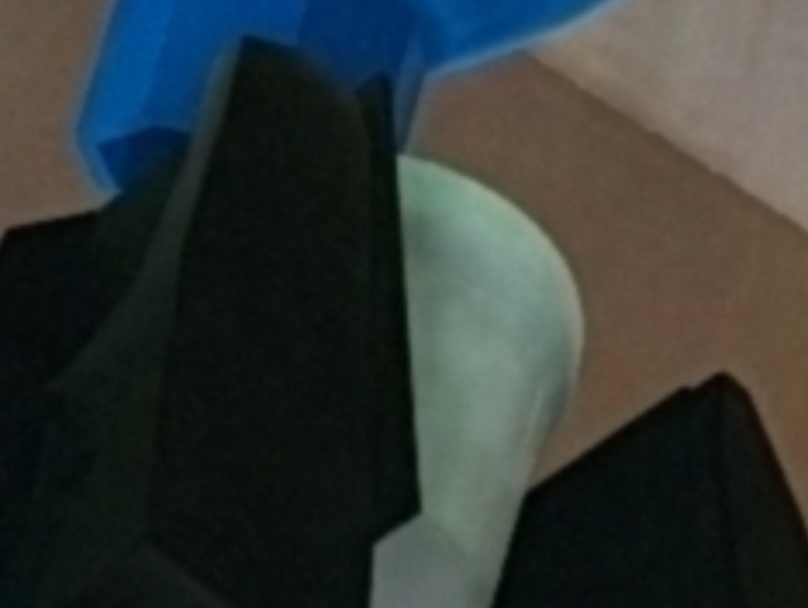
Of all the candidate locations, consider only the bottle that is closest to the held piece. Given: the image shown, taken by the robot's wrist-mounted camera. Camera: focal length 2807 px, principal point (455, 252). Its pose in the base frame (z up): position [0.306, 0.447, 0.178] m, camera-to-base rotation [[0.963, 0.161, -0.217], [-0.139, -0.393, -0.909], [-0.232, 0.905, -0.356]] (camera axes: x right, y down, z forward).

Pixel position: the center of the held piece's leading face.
(378, 297)
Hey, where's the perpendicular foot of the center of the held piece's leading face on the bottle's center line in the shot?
(206, 270)
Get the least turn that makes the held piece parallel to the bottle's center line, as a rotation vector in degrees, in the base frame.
[23, -7, 0]
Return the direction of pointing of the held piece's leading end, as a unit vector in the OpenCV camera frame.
[0.15, -0.69, 0.71]
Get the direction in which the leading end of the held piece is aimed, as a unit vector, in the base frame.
[-0.12, -0.40, -0.91]
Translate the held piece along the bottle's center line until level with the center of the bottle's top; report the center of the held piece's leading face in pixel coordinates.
(400, 215)
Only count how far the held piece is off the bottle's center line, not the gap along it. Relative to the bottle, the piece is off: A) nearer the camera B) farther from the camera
A
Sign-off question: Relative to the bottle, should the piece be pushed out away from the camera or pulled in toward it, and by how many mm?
Out away from the camera, 3.8 mm
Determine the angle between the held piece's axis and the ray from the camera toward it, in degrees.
46.0°
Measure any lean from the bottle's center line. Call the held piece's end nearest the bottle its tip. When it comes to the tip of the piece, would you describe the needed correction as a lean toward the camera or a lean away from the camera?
Toward
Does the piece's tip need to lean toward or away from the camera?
It needs to lean toward the camera.
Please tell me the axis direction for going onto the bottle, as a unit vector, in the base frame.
[0.00, 0.00, -1.00]
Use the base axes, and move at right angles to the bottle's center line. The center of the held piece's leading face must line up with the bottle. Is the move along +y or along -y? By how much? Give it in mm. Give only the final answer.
-y, 0.5 mm
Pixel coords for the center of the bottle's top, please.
(229, 190)
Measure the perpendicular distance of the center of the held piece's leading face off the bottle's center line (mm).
11.5 mm
